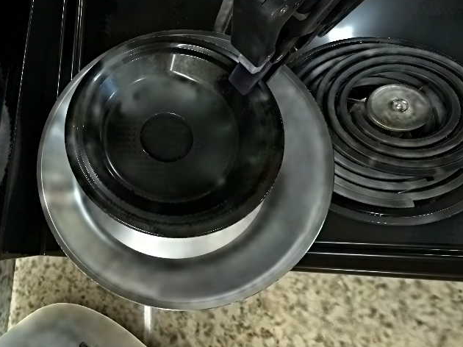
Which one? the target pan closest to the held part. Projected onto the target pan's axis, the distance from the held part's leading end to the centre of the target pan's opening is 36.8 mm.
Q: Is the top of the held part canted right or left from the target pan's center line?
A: right
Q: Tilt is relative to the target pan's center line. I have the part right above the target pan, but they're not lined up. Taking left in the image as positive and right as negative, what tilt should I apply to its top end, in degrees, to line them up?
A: 7°
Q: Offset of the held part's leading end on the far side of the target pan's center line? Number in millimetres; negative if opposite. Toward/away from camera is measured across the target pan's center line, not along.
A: 2.1
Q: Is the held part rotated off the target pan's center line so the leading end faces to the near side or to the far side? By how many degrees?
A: 2° to the far side
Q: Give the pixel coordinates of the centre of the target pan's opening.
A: (167, 151)
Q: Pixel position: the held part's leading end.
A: (165, 138)
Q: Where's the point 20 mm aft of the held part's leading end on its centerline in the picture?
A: (167, 131)
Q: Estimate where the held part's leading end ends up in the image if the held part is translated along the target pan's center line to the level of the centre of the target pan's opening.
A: (168, 149)
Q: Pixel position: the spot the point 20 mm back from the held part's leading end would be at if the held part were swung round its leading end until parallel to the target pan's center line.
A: (164, 131)
